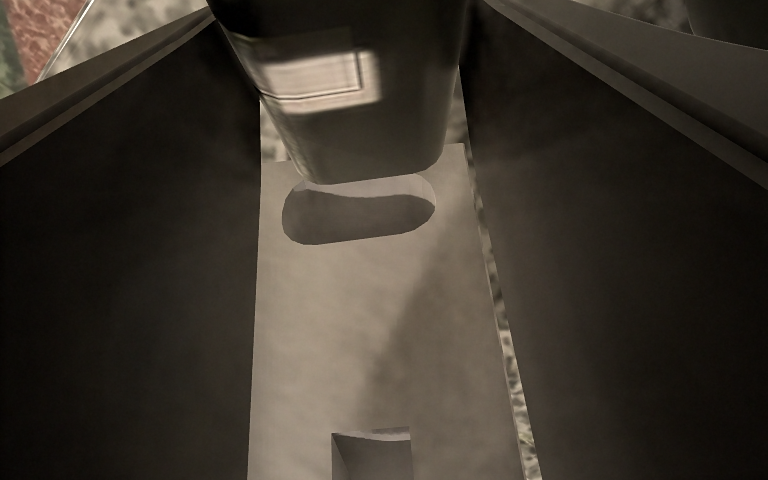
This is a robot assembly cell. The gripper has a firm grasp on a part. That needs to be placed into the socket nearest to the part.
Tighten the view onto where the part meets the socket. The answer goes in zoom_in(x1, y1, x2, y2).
zoom_in(170, 0, 610, 440)
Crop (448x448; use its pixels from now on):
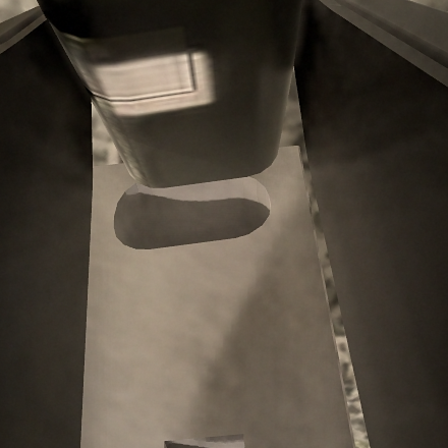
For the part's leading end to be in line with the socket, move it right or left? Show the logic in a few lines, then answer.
Leading end at (202, 148), socket at (191, 208)
Gap along the axis ≈ 14.0 mm
Pushed straight in, it lands at (210, 203)
Its miss has a component of 18.9 px right
Scale that way ≈ 5.7 px/mm
Offset = 18.9 / 5.7 = 3.3 mm
Answer: left
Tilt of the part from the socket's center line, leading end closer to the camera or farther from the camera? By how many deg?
farther, 23 deg
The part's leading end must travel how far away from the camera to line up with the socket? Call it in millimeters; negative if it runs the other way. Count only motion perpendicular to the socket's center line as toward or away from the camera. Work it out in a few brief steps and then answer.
Leading end at (202, 148), socket at (191, 208)
Gap along the axis ≈ 14.0 mm
Pushed straight in, it lands at (210, 203)
Its miss has a component of 1.7 px farther from the camera
Scale that way ≈ 4.44 px/mm
Offset = 1.7 / 4.44 = 0.4 mm
Answer: -0.4
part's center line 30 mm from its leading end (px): (186, 53)
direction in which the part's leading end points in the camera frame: [0.04, 0.22, 0.97]
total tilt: 23 deg
